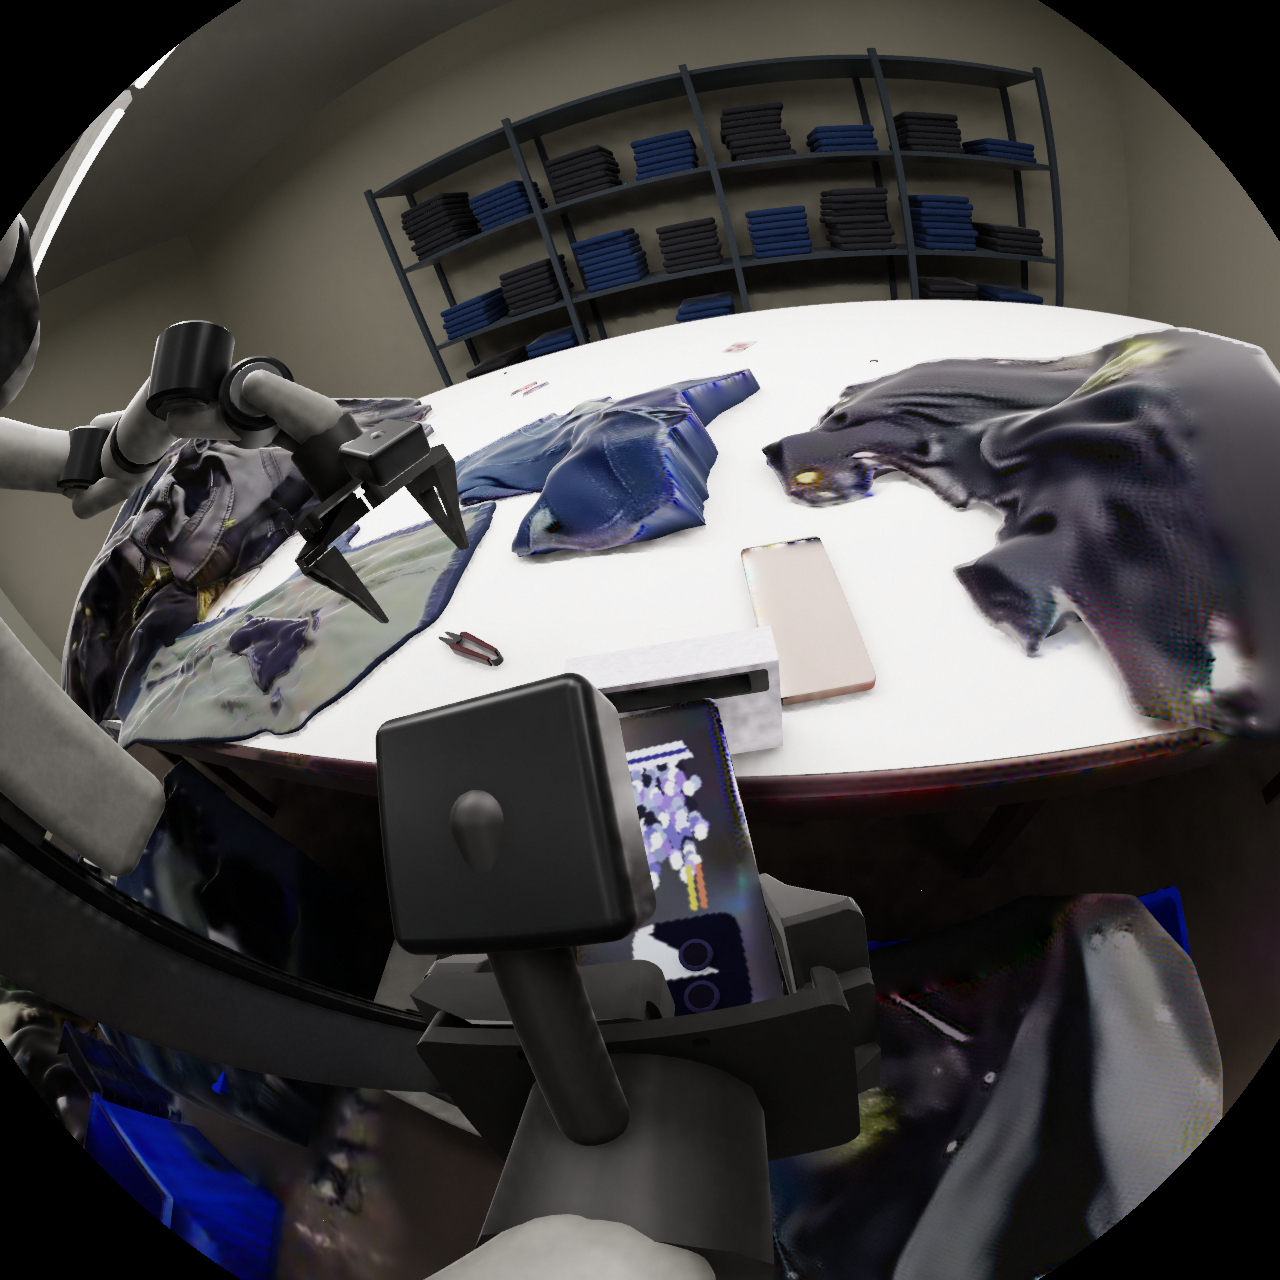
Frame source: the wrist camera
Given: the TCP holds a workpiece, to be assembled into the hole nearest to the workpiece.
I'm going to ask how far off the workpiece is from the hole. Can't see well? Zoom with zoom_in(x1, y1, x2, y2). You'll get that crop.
zoom_in(320, 540, 920, 1140)
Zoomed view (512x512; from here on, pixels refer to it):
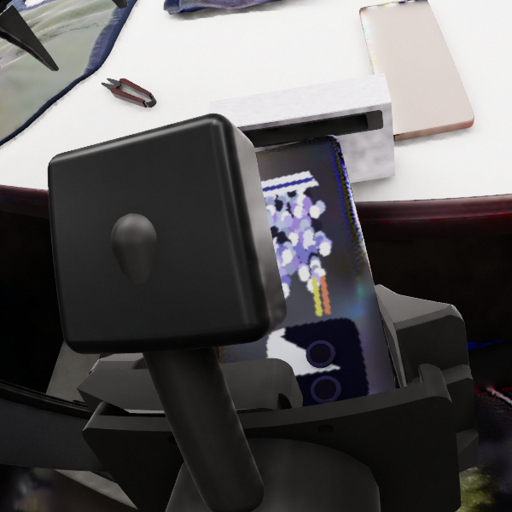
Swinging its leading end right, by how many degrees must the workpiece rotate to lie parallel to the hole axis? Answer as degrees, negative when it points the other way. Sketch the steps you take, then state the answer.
Leading end at (277, 151)
50 mm back along its center line: (285, 220)
If it were straight, that would be at (276, 223)
The difference has a component of 8.9 px right
At about 1.84 px/mm, that's 8.9 / 1.84 = 4.8 mm
Its rear end leans asin(4.8 / 50) = 6° that way, so its leading end points left
Answer: +6
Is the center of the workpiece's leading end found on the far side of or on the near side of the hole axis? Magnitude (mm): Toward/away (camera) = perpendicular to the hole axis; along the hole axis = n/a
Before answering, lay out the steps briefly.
Leading end at (277, 151), hole at (299, 132)
Gap along the axis ≈ 6.3 mm
Pushed straight in, it lands at (277, 142)
Its miss has a component of 10.3 px to the far side
Scale that way ≈ 1.01 px/mm
Offset = 10.3 / 1.01 = 10.2 mm
Answer: far side, 10.2 mm
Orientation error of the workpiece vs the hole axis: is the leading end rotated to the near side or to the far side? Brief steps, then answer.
Leading end at (277, 151)
50 mm back along its center line: (285, 220)
If it were straight, that would be at (276, 223)
The difference has a component of 3.1 px to the near side
At about 0.84 px/mm, that's 3.1 / 0.84 = 3.7 mm
Its rear end leans asin(3.7 / 50) = 4° that way, so its leading end points to the far side
Answer: far side
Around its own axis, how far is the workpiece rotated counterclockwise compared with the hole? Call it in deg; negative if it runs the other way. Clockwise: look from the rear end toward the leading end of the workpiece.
0
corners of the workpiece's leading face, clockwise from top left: (218, 159), (333, 132), (335, 141), (223, 168)
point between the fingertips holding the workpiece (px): (296, 314)
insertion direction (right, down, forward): [0.01, -0.71, 0.71]
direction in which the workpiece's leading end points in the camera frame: [-0.08, -0.65, 0.76]
